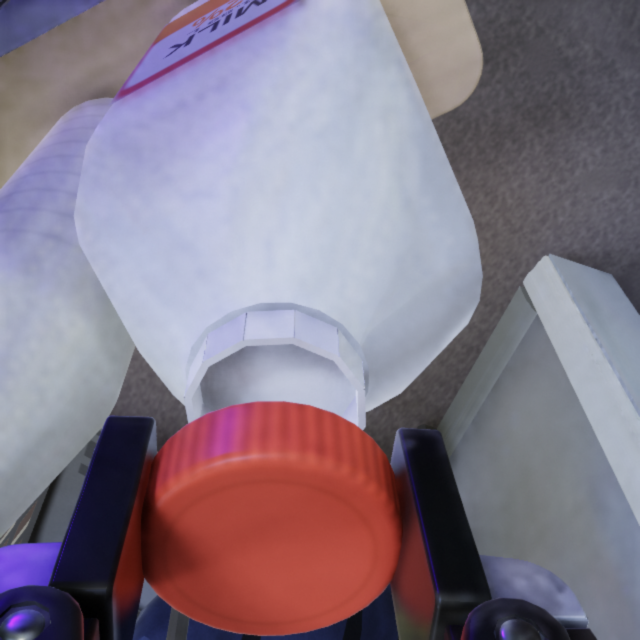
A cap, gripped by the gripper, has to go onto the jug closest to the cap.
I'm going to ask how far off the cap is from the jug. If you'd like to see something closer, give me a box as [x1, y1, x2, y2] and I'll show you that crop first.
[20, 220, 400, 600]
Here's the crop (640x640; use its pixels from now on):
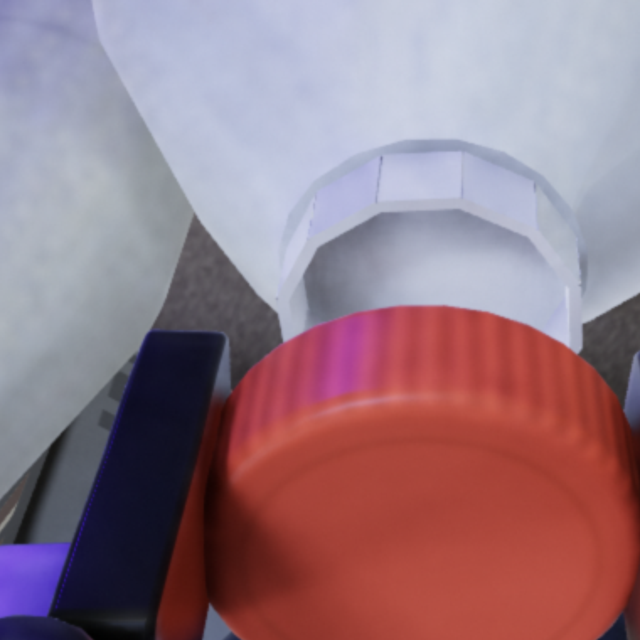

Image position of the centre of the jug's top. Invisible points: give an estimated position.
(430, 323)

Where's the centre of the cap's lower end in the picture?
(424, 459)

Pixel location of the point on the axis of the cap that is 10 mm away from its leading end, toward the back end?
(422, 541)

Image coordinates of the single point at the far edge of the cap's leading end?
(417, 596)

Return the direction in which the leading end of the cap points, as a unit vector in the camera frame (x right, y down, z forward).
[-0.03, -0.55, 0.84]

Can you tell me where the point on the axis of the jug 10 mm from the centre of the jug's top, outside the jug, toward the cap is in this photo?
(427, 385)

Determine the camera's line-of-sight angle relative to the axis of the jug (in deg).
40

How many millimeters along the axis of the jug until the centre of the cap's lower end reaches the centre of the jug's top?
22.3 mm

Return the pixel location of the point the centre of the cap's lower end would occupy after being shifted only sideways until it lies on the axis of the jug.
(423, 473)

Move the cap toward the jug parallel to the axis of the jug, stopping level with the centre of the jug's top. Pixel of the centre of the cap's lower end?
(431, 310)

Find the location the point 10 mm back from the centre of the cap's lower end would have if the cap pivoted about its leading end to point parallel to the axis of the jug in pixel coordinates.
(420, 541)

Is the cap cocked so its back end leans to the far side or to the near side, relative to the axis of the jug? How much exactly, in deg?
0°

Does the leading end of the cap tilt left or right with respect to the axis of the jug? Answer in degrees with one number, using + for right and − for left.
-1

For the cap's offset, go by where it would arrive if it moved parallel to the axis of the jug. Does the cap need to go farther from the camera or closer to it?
Farther from the camera, by 1.9 mm.

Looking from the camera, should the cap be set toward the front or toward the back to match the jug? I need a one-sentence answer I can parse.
It should be set toward the back.
